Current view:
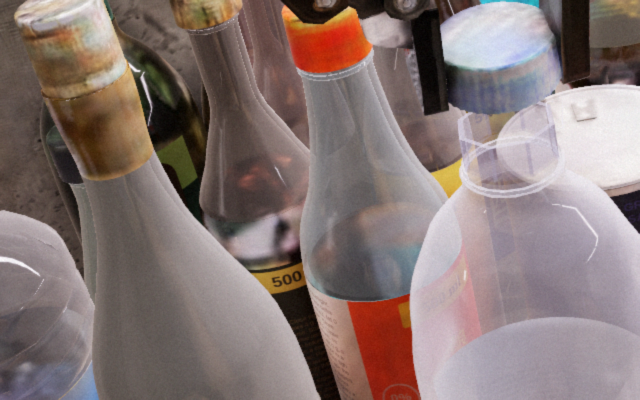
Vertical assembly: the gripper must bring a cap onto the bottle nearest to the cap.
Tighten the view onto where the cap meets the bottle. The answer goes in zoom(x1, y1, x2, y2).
zoom(400, 30, 590, 220)
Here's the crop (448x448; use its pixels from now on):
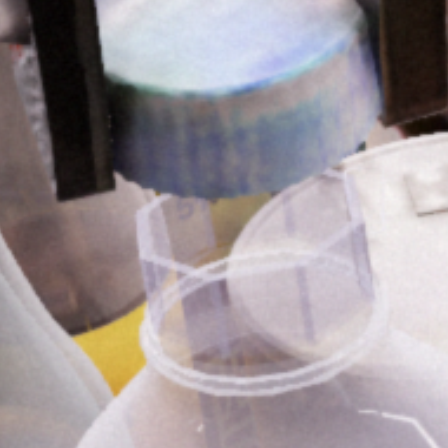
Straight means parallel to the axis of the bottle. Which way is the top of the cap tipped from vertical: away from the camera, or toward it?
toward
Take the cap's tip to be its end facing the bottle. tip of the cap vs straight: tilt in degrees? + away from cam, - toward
+7°
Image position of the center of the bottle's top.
(247, 216)
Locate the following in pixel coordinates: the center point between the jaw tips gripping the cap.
(227, 103)
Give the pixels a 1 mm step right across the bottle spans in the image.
8.7
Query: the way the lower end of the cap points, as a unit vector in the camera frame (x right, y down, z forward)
[0.20, 0.74, 0.64]
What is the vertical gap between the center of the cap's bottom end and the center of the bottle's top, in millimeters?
14
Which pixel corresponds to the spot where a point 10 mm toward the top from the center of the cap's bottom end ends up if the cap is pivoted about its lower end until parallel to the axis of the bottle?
(221, 34)
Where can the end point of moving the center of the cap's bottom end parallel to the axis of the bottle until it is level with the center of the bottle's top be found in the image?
(250, 216)
